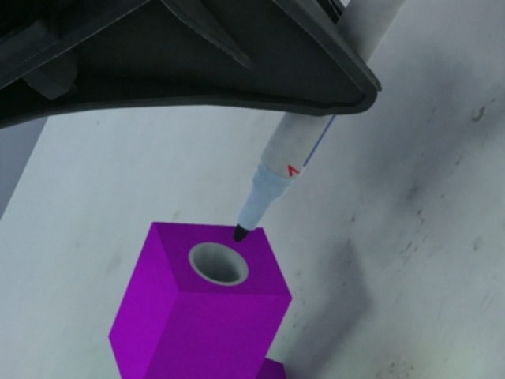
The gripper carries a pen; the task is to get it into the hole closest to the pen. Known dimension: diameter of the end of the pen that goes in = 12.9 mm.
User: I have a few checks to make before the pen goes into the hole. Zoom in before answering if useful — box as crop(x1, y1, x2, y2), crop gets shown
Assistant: crop(160, 130, 360, 330)
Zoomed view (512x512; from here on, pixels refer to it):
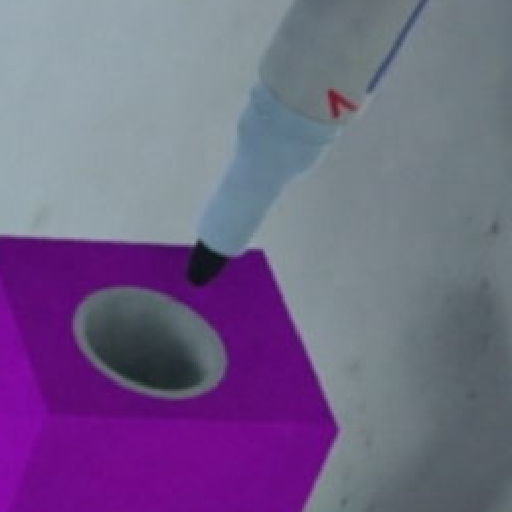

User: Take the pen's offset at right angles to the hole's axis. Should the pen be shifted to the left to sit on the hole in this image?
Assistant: Yes

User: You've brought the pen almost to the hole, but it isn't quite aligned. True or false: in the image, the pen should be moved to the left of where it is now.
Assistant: True

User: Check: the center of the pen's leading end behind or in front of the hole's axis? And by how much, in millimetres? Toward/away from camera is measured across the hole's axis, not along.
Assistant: behind, 1.4 mm

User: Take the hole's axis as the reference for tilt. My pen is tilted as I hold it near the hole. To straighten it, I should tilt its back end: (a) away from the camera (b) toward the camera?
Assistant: b

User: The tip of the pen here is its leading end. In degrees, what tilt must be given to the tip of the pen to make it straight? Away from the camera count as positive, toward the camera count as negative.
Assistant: +2°

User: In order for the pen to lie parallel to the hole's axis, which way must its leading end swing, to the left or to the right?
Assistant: right

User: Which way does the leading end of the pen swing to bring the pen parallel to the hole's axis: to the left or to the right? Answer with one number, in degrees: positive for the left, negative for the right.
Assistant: -6

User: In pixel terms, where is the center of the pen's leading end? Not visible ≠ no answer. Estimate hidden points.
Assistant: (193, 283)

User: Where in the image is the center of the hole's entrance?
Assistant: (149, 342)

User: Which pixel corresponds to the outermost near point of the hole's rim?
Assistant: (132, 381)

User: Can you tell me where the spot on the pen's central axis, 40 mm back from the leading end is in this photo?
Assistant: (344, 29)

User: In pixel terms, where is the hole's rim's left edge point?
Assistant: (86, 315)

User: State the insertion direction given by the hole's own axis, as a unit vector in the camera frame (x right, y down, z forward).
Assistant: [-0.32, 0.75, 0.58]

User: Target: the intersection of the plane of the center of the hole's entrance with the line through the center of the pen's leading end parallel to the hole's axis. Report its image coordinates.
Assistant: (168, 342)
